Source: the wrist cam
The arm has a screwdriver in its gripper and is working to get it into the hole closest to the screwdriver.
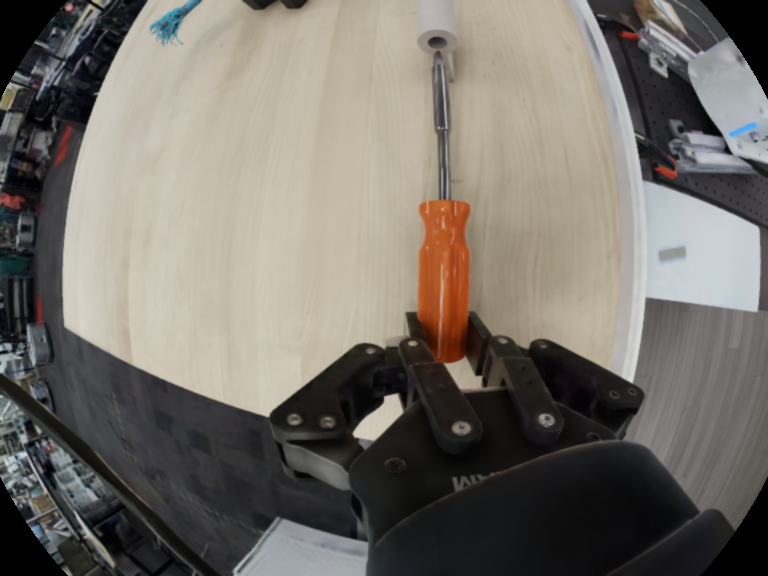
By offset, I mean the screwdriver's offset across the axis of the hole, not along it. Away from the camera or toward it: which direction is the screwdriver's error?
Away from the camera.
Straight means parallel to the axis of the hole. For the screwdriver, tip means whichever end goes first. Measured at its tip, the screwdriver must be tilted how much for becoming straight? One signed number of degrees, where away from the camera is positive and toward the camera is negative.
+4°
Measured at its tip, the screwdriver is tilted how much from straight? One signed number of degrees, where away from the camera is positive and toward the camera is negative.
-4°
